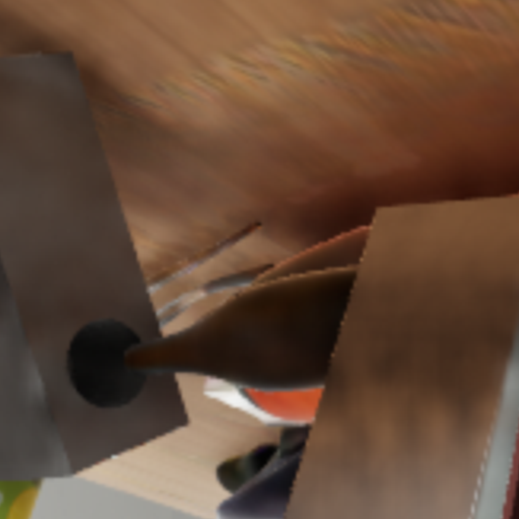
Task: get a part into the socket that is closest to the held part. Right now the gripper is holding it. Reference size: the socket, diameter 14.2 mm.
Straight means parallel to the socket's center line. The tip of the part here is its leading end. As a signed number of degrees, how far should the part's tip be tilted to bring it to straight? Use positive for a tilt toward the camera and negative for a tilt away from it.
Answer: -10°
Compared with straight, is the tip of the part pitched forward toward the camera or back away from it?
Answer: The tip is pitched forward toward the camera.
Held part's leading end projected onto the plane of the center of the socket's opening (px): (130, 361)
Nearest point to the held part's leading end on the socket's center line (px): (109, 363)
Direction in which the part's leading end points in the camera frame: [-0.86, 0.14, 0.48]
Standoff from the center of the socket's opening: 0.2 mm
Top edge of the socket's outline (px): (99, 319)
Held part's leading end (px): (130, 360)
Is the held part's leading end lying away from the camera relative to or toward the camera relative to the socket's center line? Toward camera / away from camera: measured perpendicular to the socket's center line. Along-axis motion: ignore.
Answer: Away
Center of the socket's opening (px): (108, 363)
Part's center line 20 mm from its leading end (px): (224, 345)
